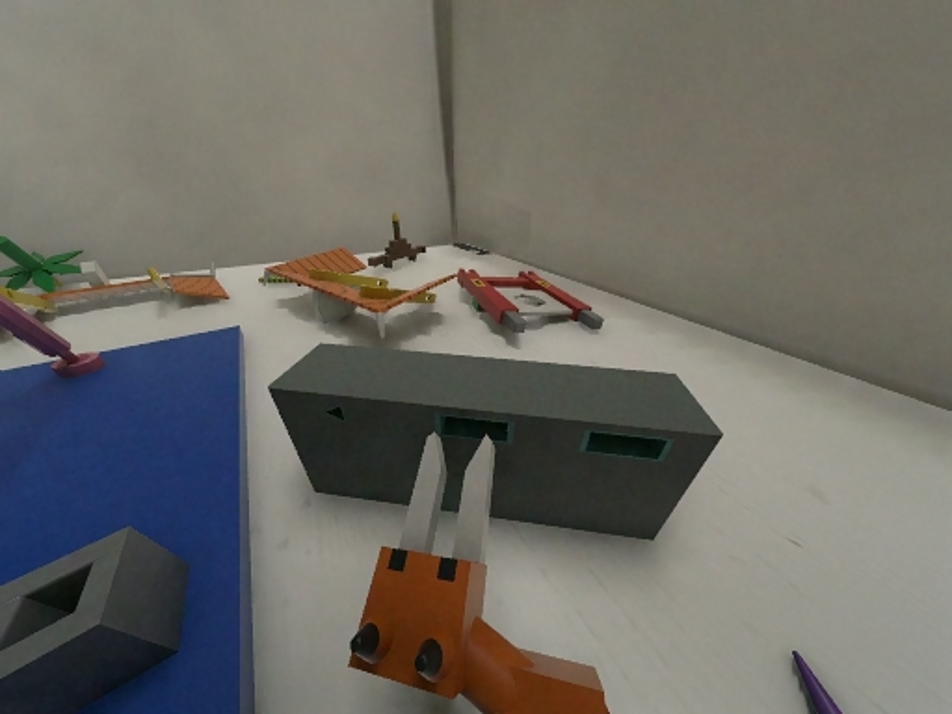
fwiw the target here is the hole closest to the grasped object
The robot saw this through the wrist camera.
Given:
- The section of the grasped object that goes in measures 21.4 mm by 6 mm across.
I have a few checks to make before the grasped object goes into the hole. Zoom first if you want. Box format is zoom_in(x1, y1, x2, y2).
zoom_in(190, 294, 610, 714)
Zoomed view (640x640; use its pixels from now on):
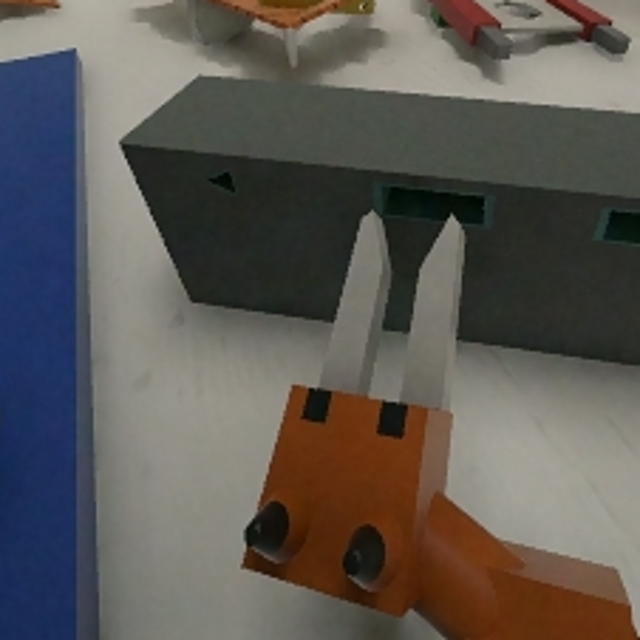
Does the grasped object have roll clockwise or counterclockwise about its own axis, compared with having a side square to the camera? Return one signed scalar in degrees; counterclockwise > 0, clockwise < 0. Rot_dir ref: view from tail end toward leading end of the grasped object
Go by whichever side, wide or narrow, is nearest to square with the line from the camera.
19
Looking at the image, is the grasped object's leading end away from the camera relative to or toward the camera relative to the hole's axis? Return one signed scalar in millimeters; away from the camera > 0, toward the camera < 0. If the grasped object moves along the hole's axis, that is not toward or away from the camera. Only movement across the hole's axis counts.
-7.6
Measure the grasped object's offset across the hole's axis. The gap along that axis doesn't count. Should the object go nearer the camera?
No
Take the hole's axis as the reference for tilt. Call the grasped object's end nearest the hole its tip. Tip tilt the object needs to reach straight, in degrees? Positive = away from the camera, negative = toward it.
+23°
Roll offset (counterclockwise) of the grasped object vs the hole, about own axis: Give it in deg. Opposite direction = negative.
11
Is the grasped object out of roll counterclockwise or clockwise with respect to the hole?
Counterclockwise
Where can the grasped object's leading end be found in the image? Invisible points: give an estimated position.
(415, 217)
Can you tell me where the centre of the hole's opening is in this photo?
(432, 205)
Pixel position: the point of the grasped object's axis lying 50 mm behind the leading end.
(356, 548)
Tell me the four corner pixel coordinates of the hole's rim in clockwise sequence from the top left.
(380, 185), (485, 196), (482, 225), (382, 214)
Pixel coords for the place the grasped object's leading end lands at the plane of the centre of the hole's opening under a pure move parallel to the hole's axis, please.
(423, 180)
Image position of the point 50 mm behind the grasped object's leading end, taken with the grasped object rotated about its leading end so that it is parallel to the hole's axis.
(340, 544)
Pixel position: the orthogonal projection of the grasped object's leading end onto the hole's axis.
(425, 244)
